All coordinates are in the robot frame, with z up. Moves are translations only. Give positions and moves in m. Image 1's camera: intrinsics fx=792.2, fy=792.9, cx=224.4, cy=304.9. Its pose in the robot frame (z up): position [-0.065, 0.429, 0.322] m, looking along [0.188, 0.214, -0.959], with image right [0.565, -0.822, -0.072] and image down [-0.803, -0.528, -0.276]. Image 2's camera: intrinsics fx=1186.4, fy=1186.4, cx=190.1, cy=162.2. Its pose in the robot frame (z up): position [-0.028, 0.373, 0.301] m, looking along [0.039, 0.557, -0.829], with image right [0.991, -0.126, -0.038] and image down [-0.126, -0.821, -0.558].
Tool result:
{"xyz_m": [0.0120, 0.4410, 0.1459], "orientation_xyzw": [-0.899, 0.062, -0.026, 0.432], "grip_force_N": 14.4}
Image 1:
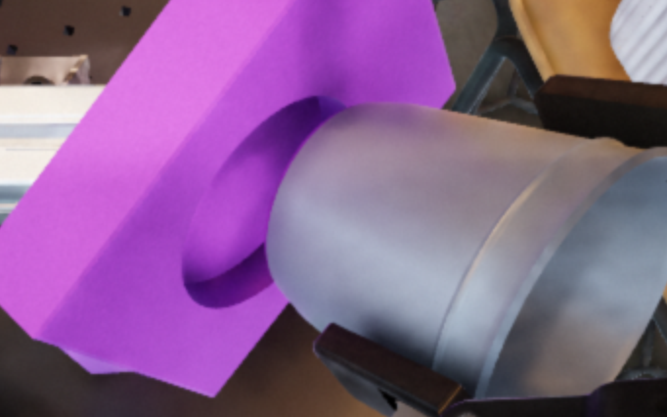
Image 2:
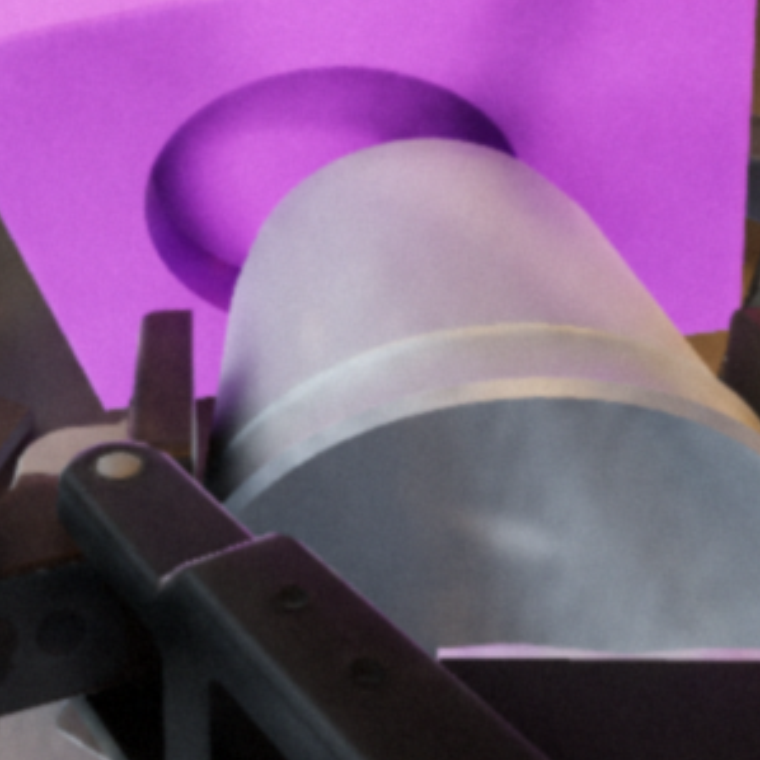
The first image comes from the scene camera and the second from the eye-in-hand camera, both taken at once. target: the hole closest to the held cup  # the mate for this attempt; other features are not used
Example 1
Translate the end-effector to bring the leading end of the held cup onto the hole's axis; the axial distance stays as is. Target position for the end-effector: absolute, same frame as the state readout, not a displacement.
[-0.0009, 0.4441, 0.1498]
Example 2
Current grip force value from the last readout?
14.4 N
